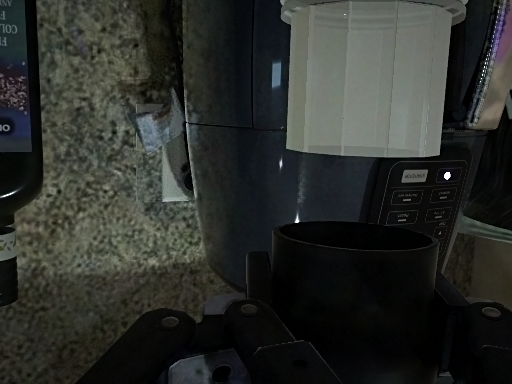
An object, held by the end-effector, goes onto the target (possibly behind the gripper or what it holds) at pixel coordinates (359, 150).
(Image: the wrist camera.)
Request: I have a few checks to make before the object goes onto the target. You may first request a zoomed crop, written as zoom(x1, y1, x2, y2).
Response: zoom(170, 84, 470, 384)
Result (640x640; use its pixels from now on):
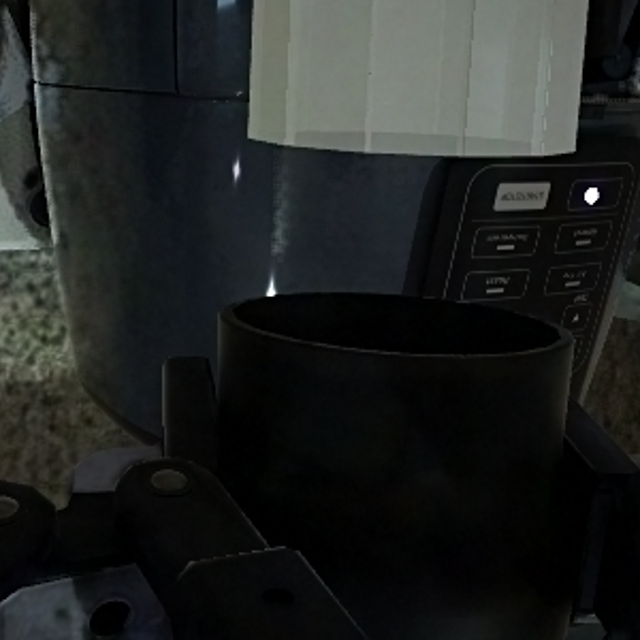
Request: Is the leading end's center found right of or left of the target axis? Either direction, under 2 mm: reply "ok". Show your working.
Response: Leading end at (392, 318), target at (405, 141)
Gap along the axis ≈ 23.8 mm
Pushed straight on, it lands at (403, 141)
Its miss has a component of 1.9 px left
Scale that way ≈ 7.78 px/mm
Offset = 1.9 / 7.78 = 0.2 mm
Final answer: ok
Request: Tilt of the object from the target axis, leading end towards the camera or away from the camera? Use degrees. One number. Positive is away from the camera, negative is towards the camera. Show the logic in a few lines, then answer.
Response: Leading end at (392, 318)
30 mm back along its center line: (380, 532)
If it were straight, that would be at (378, 527)
The difference has a component of 5.2 px towards the camera
At about 3.09 px/mm, that's 5.2 / 3.09 = 1.7 mm
Its rear end leans asin(1.7 / 30) = 3° that way, so its leading end points away from the camera
Final answer: 3
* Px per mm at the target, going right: 7.8
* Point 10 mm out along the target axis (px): (400, 217)
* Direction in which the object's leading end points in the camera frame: [0.03, -0.99, -0.11]
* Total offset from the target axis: 0.3 mm
